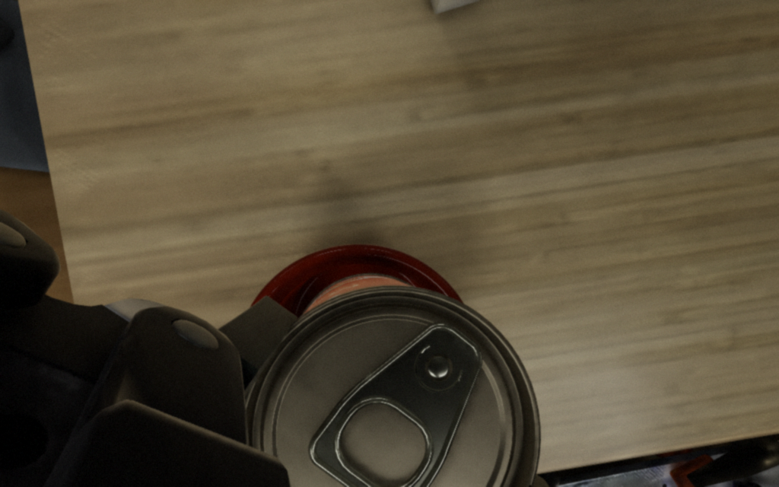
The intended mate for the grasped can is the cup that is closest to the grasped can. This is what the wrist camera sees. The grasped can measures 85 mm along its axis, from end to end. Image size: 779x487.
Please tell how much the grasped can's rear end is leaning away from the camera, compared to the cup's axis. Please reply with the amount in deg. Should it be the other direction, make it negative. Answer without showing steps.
-4

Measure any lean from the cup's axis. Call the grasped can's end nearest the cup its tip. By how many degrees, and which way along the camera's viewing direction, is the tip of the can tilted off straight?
4° away from the camera

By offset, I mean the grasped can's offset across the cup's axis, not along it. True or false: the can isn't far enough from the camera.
True

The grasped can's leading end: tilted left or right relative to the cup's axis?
Left

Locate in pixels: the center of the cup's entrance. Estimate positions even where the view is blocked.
(358, 369)

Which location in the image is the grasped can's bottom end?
(370, 349)

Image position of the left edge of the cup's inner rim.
(244, 364)

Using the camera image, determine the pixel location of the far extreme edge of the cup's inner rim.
(353, 480)

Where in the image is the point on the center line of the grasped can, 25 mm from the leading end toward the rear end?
(373, 364)

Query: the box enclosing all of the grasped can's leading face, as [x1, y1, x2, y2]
[293, 273, 444, 425]

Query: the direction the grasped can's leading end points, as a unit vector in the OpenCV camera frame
[-0.09, 0.03, 1.00]

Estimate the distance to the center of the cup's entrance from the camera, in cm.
18.3 cm

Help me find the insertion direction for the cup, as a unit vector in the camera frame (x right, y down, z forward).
[-0.04, -0.04, 1.00]

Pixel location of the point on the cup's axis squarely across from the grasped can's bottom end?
(357, 376)

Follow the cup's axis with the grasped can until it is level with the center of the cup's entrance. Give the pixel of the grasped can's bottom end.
(370, 343)
